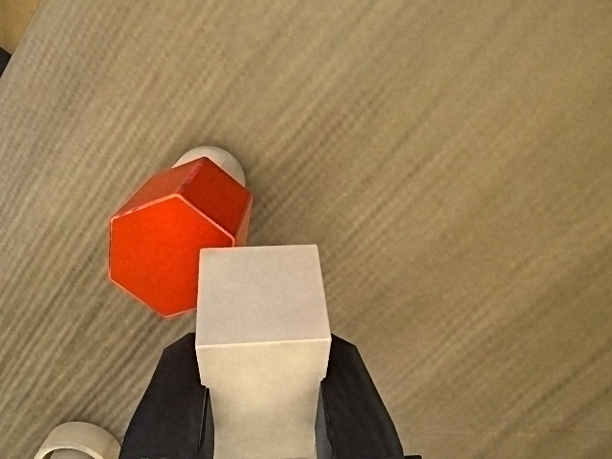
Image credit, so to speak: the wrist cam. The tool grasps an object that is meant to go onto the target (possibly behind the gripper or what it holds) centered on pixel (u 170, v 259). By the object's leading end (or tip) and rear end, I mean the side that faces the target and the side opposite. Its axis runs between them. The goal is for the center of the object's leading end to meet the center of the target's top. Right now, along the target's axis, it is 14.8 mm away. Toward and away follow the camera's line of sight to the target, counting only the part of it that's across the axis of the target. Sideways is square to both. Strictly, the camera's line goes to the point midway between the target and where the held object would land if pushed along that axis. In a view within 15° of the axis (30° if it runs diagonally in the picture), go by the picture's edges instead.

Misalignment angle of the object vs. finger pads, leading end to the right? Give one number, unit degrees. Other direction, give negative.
-2
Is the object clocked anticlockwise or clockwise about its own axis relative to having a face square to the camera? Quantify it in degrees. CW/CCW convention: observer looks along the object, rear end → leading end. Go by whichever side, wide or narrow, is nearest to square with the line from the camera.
1 degree clockwise
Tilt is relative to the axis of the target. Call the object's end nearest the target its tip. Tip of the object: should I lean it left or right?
Right.
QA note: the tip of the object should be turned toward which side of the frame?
Right
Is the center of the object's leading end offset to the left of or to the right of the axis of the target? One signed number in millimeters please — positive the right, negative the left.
+32
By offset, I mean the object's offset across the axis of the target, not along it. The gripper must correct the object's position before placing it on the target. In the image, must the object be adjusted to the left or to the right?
To the left
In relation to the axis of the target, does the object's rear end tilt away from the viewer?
yes
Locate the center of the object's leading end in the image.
(260,319)
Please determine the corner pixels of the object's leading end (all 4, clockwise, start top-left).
(199,247), (317,242), (304,372), (216,377)
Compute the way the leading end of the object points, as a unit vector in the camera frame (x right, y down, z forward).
[-0.10, -0.70, 0.70]
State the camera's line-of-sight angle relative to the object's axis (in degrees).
54
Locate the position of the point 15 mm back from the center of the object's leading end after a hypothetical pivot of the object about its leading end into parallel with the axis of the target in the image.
(253,350)
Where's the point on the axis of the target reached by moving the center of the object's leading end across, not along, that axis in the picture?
(156,282)
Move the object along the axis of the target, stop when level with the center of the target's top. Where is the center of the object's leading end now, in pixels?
(265,293)
